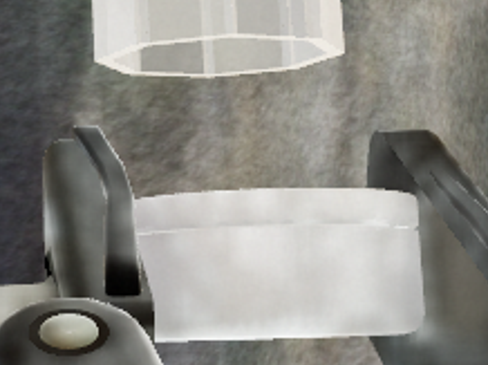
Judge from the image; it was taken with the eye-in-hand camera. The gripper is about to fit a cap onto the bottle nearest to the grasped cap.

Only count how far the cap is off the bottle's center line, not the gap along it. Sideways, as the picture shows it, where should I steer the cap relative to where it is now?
Further left
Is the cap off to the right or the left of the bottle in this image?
The right
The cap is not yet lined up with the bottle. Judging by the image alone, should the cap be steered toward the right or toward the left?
Toward the left
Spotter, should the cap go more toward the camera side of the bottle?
Yes
